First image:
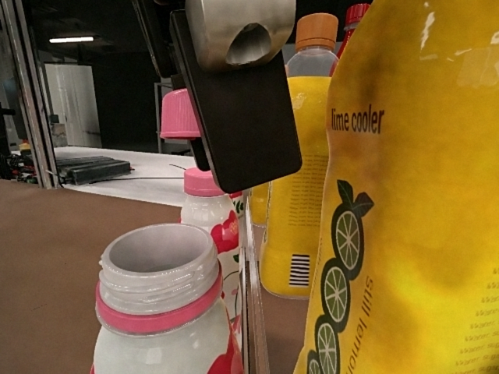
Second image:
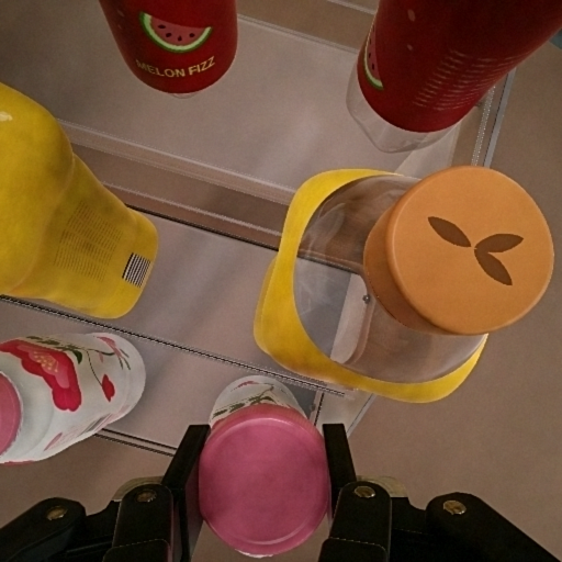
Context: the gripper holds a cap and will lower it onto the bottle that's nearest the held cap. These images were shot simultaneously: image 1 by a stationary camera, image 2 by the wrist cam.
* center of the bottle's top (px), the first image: (162, 243)
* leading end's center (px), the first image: (227, 139)
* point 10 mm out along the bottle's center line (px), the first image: (160, 216)
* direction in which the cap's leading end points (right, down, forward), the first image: [-0.01, 0.98, 0.17]
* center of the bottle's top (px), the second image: (262, 508)
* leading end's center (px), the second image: (265, 472)
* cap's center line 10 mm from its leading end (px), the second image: (262, 482)
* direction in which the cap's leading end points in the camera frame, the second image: [0.04, 0.12, 0.99]
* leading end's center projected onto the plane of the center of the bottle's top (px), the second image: (262, 446)
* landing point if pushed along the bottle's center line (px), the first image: (226, 236)

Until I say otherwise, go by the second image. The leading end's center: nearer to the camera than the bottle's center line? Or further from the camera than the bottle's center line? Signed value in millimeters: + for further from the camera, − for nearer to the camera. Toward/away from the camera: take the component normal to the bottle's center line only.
-22

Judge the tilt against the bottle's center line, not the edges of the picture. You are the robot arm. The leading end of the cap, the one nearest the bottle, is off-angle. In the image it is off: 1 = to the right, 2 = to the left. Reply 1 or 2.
1

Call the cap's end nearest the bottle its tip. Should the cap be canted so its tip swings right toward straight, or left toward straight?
Left

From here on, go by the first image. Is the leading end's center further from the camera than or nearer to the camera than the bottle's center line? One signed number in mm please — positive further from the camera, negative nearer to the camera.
+2

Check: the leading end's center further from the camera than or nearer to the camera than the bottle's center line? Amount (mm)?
2 mm further
